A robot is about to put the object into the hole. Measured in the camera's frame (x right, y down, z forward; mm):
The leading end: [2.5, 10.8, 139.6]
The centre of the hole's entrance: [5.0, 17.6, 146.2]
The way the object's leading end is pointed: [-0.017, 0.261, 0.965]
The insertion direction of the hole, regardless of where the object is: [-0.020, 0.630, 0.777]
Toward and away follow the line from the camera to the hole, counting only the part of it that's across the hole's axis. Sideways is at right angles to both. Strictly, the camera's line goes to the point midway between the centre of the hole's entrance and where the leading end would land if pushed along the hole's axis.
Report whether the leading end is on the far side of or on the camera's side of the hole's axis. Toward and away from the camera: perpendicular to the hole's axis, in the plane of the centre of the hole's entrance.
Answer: Far side

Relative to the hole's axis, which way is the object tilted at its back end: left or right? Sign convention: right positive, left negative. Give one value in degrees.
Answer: 2

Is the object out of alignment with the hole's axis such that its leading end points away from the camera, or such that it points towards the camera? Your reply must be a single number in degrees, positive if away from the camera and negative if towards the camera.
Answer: 24

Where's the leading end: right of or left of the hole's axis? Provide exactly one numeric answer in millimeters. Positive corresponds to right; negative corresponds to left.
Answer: -2.8
